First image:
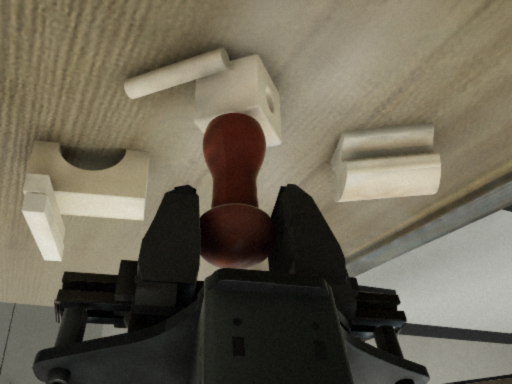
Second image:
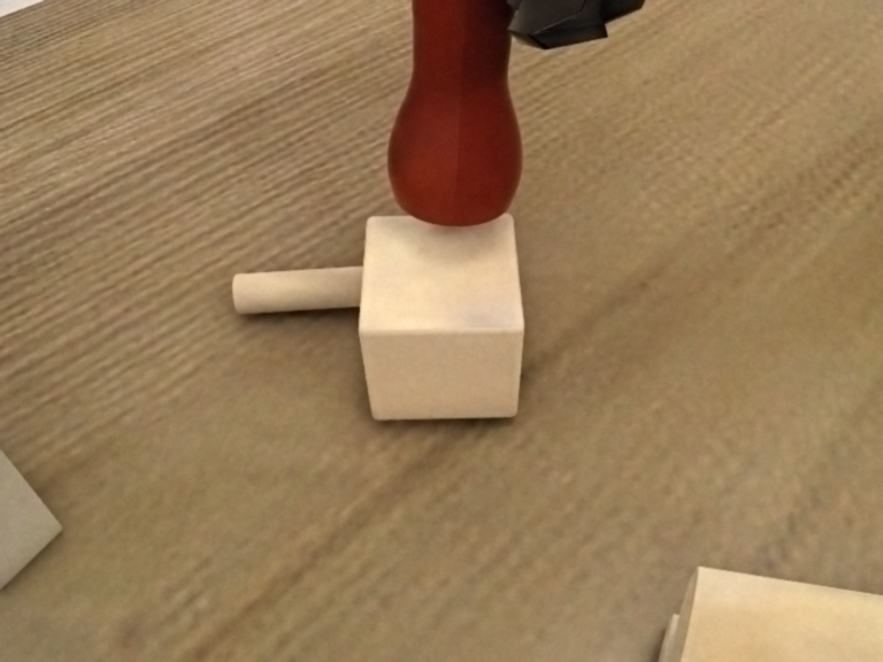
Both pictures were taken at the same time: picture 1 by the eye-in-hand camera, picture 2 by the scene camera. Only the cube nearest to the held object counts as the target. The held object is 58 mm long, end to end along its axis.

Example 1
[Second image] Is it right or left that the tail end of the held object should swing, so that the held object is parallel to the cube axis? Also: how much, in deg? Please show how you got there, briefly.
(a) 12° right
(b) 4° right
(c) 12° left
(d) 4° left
Leading end at (452,195)
30 mm back along its center line: (462,35)
If it were straight, that would be at (450,46)
The difference has a component of 12.4 px right
At about 6.22 px/mm, that's 12.4 / 6.22 = 2.0 mm
Its tail end leans asin(2.0 / 30) = 4° that way, so its leading end points left
Final answer: d
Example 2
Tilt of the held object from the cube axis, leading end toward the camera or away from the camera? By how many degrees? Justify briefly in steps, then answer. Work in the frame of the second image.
If it were straight, the held object would be seen about 51° from end-on
It's seen about 58° from end-on
Its tail end leans 58 - 51 = 7° away from the camera, so its leading end points toward the camera
Final answer: Toward, 7°
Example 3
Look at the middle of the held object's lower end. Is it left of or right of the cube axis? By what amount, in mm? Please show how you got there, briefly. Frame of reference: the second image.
Leading end at (452,195), cube at (440,264)
Gap along the axis ≈ 6.6 mm
Pushed straight on, it lands at (453,221)
Its miss has a component of 14.1 px right
Scale that way ≈ 5.3 px/mm
Offset = 14.1 / 5.3 = 2.7 mm
Final answer: Right, 2.7 mm
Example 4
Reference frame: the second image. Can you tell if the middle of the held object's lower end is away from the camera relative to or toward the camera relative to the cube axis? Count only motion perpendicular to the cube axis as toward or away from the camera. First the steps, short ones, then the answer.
The second image: leading end at (452,195), cube at (440,264)
The first image: leading end at (234,131), cube at (239,134)
Let g be the gap along the axis, d the offset away from the second image's camera, and s the offset to the right in the second image
s ≈ 2.7 mm
In the second image it looks 12.9 mm out along the axis: 0.72 g + 0.69 d - 0.01 s = 12.9
In the first image it looks -1.2 mm out along the axis: 0.83 g - 0.52 d - 0.21 s = -1.2
Solving: g = 6.6 mm, d = 11.8 mm
Final answer: Away
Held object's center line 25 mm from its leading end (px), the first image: (234,182)
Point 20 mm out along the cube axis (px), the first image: (239,176)
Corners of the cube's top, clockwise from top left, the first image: (192,123), (258,107), (282,145), (222,158)
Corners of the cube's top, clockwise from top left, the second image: (366,213), (512,209), (525,323), (357,327)
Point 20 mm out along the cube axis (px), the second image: (437,177)
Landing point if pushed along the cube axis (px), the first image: (234,118)
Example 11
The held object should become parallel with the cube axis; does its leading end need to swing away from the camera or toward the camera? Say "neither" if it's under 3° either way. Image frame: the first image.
Toward
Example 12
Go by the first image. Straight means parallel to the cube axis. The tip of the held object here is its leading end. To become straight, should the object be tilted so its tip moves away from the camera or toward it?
It should be tilted so its tip moves toward the camera.
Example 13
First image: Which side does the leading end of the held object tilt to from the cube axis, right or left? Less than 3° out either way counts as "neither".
neither
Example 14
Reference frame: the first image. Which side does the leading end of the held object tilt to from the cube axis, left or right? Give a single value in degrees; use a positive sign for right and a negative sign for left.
-1
